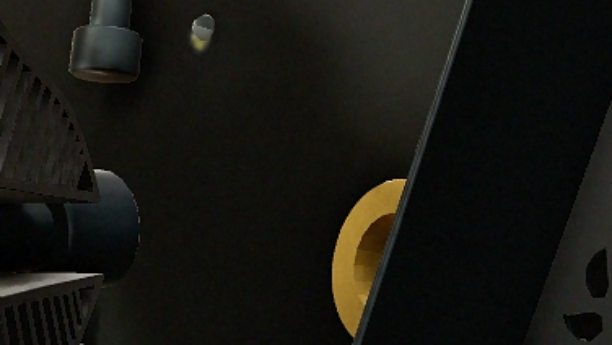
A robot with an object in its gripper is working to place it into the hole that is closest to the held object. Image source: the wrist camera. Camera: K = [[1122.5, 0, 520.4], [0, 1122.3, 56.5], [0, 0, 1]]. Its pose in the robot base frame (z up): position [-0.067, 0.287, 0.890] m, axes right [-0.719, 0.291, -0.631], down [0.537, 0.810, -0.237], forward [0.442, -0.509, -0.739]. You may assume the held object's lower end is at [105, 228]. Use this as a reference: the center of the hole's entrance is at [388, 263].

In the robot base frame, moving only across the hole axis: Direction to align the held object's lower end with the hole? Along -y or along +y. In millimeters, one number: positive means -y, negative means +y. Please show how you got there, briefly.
Move toward the bottom of the picture ≈ -0.7 mm, along [0.53, 0.85, 0.00]
Move to the far side ≈ -10.2 mm, along [0.85, -0.53, 0.00]
y: -0.7 × 0.85 + -10.2 × -0.53 = 4.8 mm
Answer: -4.8

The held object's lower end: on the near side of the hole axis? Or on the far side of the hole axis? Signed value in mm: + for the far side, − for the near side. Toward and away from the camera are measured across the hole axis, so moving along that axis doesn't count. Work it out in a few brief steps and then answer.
Leading end at [105, 228], hole at [388, 263]
Gap along the axis ≈ 58.8 mm
Pushed straight in, it lands at [355, 262]
Its miss has a component of 33.4 px to the far side
Scale that way ≈ 3.26 px/mm
Offset = 33.4 / 3.26 = 10.2 mm
Answer: +10.2

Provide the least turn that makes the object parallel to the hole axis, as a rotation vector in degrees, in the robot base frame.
[13, 1, 0]

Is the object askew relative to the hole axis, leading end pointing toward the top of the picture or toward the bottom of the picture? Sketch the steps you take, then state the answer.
Leading end at [105, 228]
10 mm back along its center line: [54, 232]
If it were straight, that would be at [51, 220]
The difference has a component of 11.0 px toward the bottom of the picture
At about 6.12 px/mm, that's 11.0 / 6.12 = 1.8 mm
Its rear end leans asin(1.8 / 10) = 10° that way, so its leading end points toward the top of the picture
Answer: Up

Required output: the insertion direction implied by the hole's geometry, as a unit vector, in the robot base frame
[0.00, 0.00, -1.00]

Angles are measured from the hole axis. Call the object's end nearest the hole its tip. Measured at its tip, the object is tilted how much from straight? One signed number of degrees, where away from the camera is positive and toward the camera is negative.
+8°

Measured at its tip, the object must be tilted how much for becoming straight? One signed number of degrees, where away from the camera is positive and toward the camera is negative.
-8°

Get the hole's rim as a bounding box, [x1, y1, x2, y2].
[353, 213, 425, 315]

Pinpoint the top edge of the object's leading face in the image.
[108, 169]

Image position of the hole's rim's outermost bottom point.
[380, 315]

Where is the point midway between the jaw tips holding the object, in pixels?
[16, 238]

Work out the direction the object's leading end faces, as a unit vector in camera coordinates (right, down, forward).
[0.54, 0.06, 0.84]
